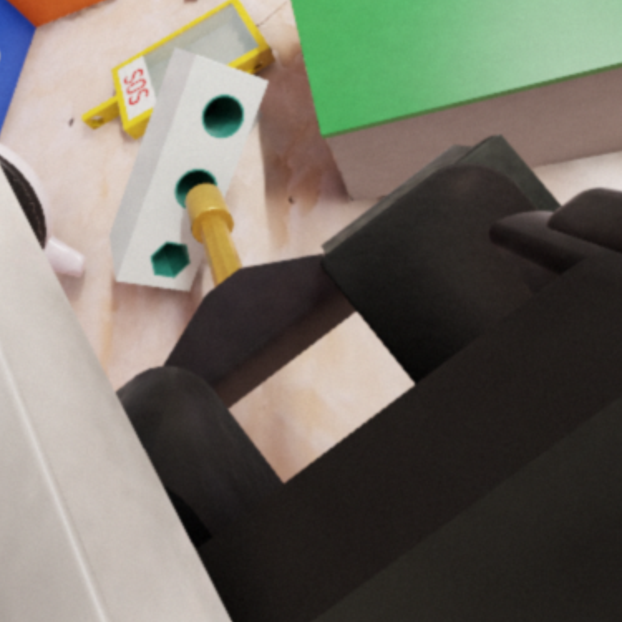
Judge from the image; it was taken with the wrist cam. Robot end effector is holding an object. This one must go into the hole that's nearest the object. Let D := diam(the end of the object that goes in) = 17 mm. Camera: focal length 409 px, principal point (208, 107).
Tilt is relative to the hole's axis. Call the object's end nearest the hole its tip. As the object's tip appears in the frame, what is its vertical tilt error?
Tip tilted up

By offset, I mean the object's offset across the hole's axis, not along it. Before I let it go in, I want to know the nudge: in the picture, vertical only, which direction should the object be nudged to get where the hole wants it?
Down

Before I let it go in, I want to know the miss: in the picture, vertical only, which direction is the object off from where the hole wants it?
Up

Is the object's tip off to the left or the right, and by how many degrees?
The right, 7°

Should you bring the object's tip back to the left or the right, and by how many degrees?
The left, 7°
